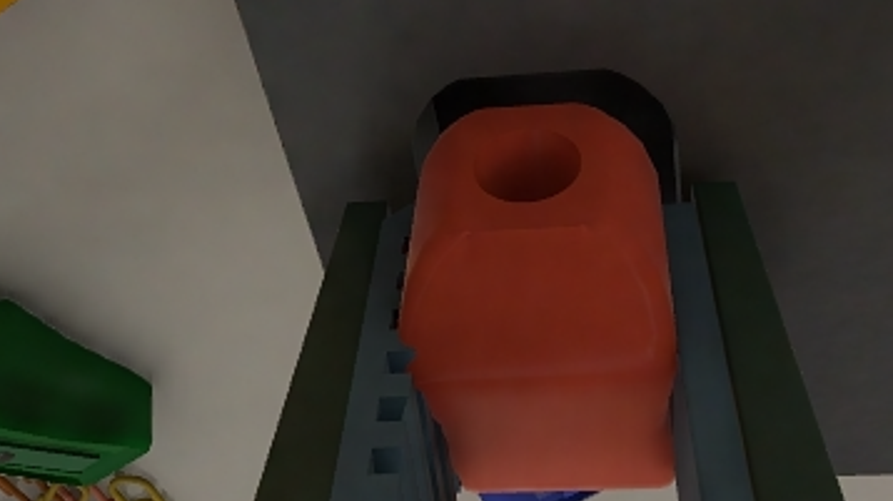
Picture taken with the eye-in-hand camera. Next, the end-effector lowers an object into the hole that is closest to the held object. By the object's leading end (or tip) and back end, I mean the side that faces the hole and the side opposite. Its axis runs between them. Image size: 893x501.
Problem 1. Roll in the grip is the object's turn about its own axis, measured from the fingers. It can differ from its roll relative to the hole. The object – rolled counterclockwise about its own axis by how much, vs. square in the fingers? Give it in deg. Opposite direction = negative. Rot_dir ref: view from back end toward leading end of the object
1

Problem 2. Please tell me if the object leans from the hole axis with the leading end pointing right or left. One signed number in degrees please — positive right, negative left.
0

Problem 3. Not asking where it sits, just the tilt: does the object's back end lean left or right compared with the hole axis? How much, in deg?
0°

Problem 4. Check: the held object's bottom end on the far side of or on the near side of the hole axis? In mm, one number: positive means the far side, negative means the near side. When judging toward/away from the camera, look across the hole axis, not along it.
0.5

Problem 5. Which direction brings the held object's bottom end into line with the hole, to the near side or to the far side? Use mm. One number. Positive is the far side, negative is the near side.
-0.5

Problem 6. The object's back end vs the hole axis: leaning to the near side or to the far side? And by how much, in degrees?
3° to the near side

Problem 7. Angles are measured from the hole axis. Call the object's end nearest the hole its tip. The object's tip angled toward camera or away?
away

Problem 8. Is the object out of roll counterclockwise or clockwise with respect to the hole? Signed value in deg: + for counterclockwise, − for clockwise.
-1

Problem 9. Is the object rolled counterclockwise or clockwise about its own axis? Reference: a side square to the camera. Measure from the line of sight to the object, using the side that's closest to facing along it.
counterclockwise
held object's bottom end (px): [549, 263]
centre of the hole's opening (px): [556, 234]
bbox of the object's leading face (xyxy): [421, 102, 668, 398]
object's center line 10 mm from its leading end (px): [548, 359]
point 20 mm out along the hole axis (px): [556, 445]
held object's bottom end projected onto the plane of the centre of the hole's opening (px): [549, 238]
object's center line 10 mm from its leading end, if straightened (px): [548, 363]
